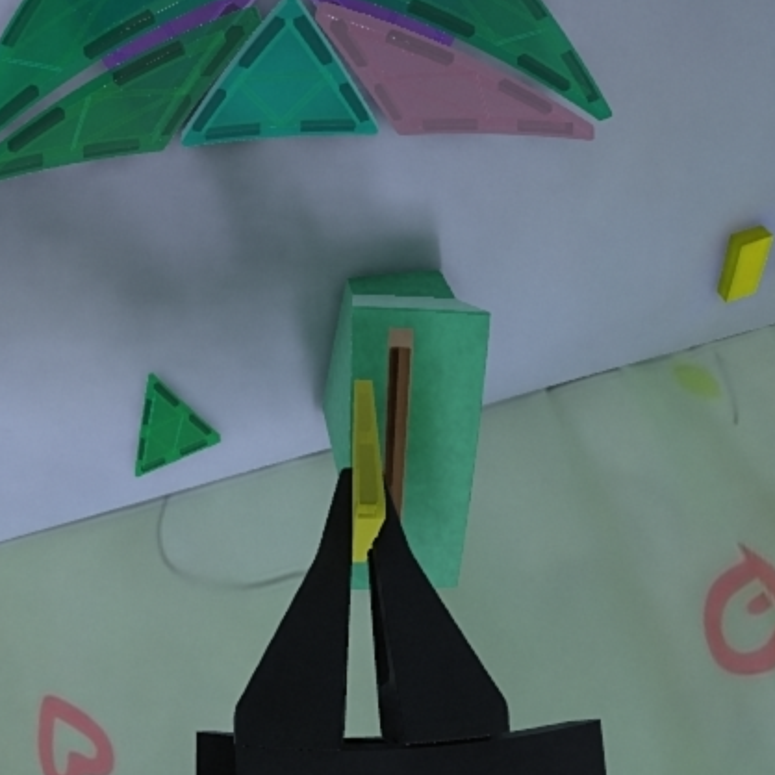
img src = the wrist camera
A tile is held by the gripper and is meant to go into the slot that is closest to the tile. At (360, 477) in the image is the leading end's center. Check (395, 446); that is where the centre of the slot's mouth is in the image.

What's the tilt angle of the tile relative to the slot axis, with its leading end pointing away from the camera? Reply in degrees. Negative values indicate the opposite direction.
-3
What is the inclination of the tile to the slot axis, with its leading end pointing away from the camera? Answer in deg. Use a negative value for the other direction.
-3
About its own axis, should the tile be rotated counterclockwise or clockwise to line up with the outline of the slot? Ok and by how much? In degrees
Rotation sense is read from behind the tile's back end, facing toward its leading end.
0°
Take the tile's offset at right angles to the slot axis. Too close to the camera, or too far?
Too far.
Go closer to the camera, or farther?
Closer.
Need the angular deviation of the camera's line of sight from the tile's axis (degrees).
30°
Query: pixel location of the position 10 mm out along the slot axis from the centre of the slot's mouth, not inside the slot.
(397, 457)
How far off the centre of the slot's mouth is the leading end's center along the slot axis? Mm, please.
12 mm
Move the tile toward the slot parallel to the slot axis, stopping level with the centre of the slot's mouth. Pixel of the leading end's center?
(359, 462)
